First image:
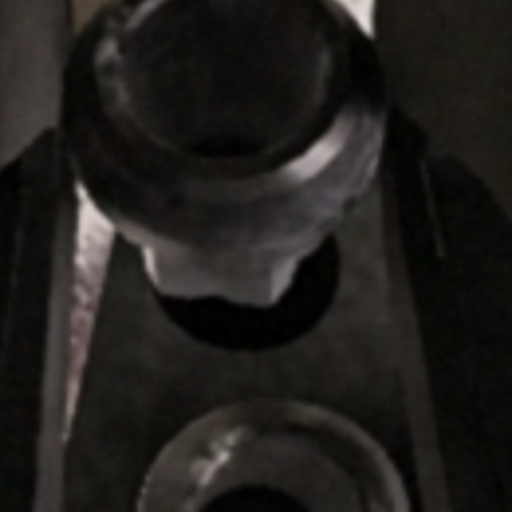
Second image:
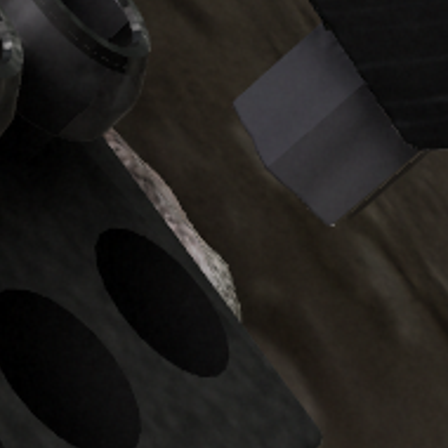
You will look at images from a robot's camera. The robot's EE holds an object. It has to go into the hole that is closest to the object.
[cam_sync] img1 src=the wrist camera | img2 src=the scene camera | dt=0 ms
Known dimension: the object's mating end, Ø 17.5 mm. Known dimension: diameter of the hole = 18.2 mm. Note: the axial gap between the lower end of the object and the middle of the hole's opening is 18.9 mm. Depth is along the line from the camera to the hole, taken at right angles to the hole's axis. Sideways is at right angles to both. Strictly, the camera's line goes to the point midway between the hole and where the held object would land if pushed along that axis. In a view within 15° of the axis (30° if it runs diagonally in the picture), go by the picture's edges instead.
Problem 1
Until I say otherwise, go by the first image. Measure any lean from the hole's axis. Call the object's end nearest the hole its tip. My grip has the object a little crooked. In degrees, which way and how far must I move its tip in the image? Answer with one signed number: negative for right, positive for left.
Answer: 4°
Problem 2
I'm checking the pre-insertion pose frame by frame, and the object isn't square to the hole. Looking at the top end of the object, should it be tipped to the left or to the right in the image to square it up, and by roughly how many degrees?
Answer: To the right, about 4°
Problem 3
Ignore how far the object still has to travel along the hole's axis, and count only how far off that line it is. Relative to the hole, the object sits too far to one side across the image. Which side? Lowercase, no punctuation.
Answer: left
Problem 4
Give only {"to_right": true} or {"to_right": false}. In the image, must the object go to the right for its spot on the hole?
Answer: {"to_right": true}
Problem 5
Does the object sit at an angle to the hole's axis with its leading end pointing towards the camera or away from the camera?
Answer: Away
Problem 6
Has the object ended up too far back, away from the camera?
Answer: No
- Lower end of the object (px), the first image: (226, 216)
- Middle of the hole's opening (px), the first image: (244, 262)
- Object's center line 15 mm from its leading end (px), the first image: (224, 146)
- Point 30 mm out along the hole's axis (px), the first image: (277, 139)
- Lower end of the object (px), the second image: (292, 163)
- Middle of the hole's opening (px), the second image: (162, 302)
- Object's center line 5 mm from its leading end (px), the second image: (330, 130)
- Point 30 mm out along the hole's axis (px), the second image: (383, 116)
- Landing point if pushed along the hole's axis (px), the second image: (158, 276)
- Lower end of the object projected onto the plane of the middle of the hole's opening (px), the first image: (212, 283)
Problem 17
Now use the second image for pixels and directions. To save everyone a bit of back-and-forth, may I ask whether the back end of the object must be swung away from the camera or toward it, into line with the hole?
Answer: Toward
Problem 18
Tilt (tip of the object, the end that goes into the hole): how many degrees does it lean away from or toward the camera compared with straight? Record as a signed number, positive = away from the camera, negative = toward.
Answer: -5°
